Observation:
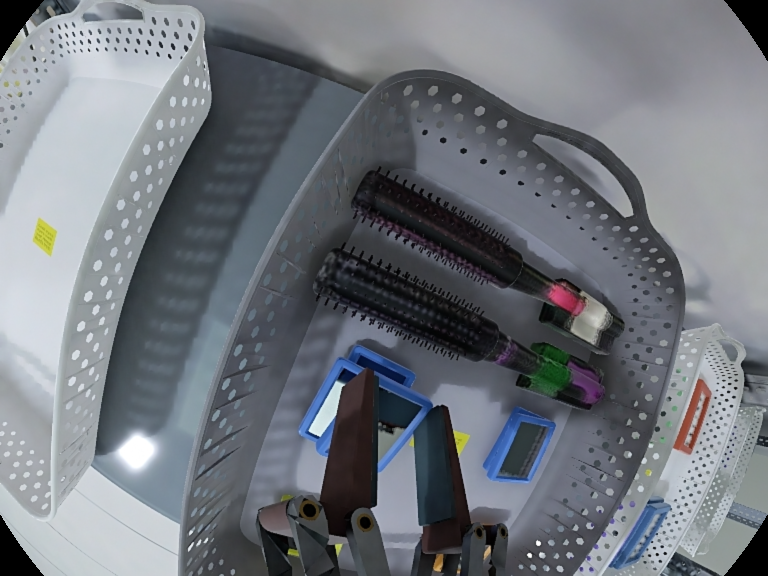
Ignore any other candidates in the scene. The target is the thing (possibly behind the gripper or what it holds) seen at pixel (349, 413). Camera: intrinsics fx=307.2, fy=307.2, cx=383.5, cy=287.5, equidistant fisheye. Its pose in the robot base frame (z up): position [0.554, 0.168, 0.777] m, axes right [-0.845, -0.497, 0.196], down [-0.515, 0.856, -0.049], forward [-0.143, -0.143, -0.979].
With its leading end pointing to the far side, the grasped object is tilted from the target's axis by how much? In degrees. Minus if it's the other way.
-15.4
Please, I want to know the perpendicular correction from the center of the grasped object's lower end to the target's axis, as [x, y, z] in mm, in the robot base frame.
[9.5, 4.9, 0.0]
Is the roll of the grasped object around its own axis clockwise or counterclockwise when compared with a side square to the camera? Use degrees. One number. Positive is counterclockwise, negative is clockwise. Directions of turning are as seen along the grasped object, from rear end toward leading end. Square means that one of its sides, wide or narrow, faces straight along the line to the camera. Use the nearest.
+35.8
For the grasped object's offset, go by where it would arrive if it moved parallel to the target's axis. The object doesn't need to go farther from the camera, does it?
No, it doesn't.
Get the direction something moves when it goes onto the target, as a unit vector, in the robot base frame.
[0.00, 0.00, -1.00]
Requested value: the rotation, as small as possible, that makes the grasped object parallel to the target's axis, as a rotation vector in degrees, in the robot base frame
[9, 13, 0]
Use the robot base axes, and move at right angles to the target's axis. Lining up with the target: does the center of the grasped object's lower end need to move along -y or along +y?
+y
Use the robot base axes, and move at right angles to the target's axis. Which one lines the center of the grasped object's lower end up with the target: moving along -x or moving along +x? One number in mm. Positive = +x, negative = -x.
+9.5
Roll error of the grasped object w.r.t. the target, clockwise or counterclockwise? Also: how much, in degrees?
Clockwise, 1.6°
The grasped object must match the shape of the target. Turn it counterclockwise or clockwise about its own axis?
Counterclockwise
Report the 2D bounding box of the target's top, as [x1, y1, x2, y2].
[295, 356, 403, 462]
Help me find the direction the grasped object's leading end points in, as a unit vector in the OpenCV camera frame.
[-0.29, -0.20, 0.93]
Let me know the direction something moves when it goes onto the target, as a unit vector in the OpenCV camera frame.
[-0.20, 0.05, 0.98]
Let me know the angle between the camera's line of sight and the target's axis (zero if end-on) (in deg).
20.9°
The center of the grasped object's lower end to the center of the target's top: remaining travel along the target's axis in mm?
15.3 mm
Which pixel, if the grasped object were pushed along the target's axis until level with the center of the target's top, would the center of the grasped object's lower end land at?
(368, 413)
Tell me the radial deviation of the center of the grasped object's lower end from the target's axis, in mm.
10.7 mm
